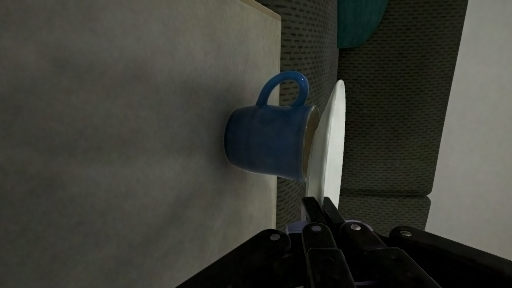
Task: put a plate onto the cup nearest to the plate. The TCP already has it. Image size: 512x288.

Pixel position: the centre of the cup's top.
(312, 144)
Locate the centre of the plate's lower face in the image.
(314, 171)
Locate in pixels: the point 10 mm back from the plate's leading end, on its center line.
(327, 173)
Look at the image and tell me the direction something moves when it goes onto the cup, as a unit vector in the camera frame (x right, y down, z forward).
[-0.93, -0.10, 0.37]
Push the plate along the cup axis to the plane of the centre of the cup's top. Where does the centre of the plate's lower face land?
(308, 171)
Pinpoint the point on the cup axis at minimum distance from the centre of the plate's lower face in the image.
(318, 144)
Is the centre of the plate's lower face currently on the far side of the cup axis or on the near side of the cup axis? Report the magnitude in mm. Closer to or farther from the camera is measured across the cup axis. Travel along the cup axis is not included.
Unclear from this view: somewhere between 19 mm to the near side and 1 mm to the near side. A closer look or another angle would help.
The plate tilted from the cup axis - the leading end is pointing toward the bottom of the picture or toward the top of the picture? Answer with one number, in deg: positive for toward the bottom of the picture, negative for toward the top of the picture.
1
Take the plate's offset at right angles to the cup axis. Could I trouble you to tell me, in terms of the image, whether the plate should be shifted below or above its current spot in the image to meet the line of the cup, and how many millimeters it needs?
Above, 22 mm
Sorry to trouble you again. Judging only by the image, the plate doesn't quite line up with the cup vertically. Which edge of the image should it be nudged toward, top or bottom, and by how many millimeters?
Top, 22 mm
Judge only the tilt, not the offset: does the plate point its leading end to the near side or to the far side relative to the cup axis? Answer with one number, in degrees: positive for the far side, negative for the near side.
-1
